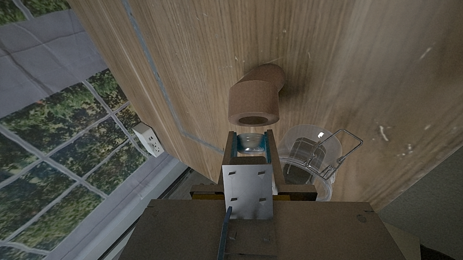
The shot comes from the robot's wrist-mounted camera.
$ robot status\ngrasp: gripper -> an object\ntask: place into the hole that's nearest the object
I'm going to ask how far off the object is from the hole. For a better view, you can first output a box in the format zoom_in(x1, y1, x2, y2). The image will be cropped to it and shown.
zoom_in(200, 70, 300, 170)
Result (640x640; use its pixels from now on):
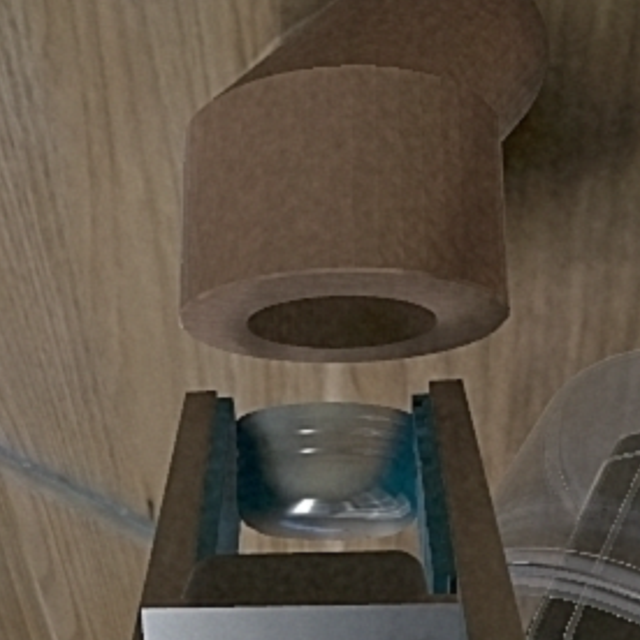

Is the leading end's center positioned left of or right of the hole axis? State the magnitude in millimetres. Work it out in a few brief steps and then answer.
Leading end at (325, 423), hole at (340, 324)
Gap along the axis ≈ 18.3 mm
Pushed straight in, it lands at (324, 329)
Its miss has a component of 16.1 px left
Scale that way ≈ 5.34 px/mm
Offset = 16.1 / 5.34 = 3.0 mm
Answer: 3.0 mm left

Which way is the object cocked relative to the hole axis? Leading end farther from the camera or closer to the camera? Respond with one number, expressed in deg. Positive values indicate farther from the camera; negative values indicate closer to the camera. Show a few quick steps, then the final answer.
If it were straight, the object would be seen about 79° from end-on
It's seen about 77° from end-on
Its rear end leans 79 - 77 = 2° closer to the camera, so its leading end points farther from the camera
Answer: 2
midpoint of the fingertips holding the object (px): (324, 436)
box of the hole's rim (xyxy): [246, 295, 437, 348]
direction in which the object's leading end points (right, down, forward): [0.01, -0.97, 0.26]
